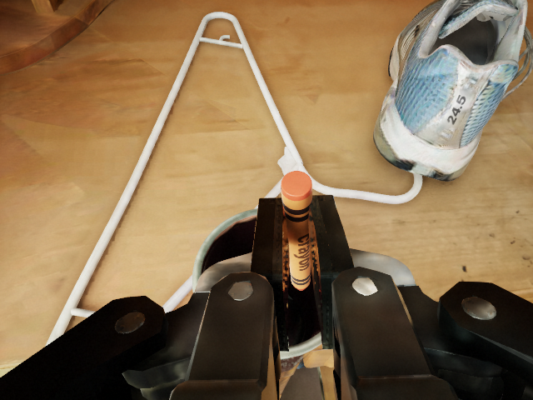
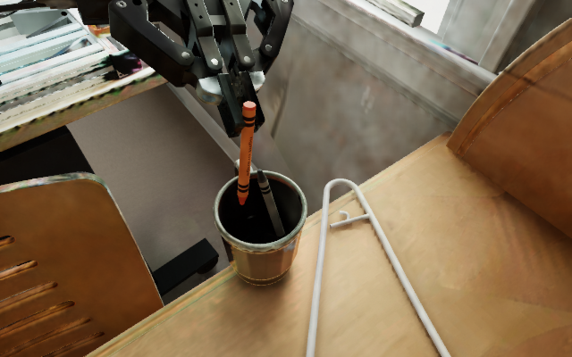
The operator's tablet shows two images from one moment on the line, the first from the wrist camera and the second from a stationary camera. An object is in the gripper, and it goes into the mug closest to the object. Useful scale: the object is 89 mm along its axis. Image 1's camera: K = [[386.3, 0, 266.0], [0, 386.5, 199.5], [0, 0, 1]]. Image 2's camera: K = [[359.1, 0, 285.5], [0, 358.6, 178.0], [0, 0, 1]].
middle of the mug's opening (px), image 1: [273, 272]
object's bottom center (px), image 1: [301, 287]
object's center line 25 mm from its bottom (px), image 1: [300, 268]
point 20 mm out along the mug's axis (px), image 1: [277, 253]
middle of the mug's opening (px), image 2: [260, 205]
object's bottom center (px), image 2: [242, 203]
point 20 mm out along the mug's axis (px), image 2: [259, 190]
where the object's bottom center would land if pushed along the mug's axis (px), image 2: [242, 204]
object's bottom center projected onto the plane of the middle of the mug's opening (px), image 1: [300, 288]
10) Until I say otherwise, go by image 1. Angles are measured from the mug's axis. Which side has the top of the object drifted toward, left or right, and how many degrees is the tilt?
Left, 7°
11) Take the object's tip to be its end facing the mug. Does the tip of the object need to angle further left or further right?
Further left
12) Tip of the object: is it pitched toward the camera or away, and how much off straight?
Away, 8°
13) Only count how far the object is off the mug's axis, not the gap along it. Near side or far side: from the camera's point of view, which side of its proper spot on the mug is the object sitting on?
Near side
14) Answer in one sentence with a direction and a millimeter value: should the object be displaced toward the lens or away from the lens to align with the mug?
It should be displaced 3.4 mm away from the lens.
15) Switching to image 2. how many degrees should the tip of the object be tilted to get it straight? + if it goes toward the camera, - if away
-8°
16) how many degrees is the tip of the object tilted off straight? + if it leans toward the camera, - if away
+8°
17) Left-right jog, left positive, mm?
-14.1 mm
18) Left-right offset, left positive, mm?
14.1 mm
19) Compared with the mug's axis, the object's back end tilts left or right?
right
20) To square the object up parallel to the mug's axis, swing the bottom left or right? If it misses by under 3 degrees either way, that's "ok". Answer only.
right
